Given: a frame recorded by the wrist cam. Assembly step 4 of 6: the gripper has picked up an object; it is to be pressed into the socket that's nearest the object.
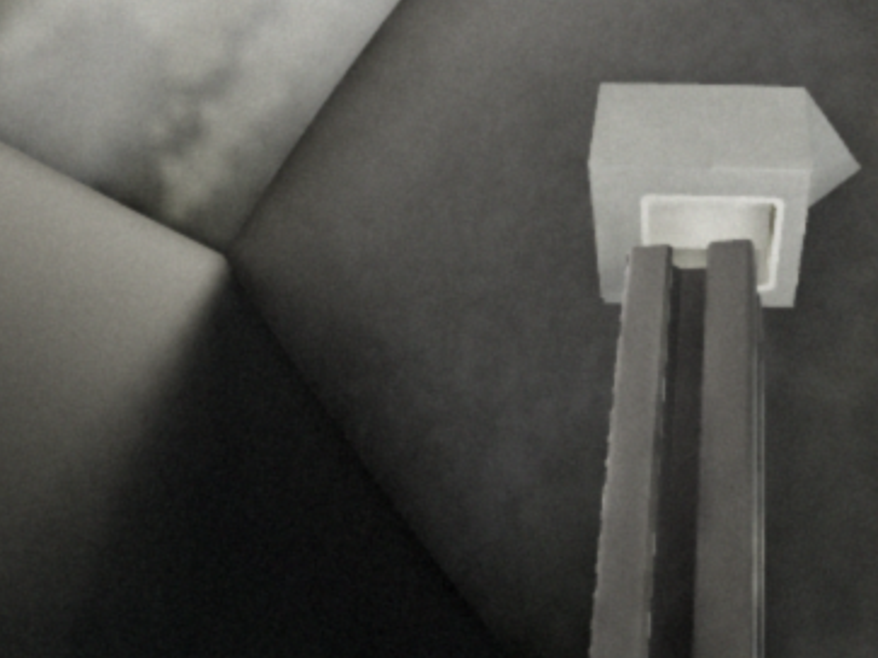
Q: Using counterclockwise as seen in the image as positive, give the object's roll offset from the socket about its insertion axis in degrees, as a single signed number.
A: 8.2
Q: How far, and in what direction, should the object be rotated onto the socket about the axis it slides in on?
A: 8.2 degrees clockwise
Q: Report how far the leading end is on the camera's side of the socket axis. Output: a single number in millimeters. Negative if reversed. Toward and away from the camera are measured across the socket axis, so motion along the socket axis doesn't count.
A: +17.6
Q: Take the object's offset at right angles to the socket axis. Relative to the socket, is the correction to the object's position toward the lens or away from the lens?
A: Away from the lens
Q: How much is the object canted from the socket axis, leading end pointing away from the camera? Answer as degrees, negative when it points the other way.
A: +0.3
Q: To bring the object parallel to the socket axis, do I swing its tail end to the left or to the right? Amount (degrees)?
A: Right, 0.9°
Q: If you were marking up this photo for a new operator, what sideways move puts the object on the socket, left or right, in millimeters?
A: Right, 2.8 mm
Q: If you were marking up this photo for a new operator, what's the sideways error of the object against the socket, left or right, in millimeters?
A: Left, 2.8 mm
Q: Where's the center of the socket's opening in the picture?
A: (710, 245)
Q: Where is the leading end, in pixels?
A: (697, 284)
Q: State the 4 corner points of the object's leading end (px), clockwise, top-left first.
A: (626, 247), (753, 238), (763, 319), (648, 325)
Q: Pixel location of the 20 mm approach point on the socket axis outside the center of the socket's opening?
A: (710, 310)
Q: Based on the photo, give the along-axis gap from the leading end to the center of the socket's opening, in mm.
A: 27.4 mm
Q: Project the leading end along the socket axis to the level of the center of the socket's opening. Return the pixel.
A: (699, 191)
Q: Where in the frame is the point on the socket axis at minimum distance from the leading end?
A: (710, 336)
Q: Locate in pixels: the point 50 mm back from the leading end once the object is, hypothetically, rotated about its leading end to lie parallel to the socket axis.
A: (693, 502)
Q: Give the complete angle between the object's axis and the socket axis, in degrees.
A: 1.0°
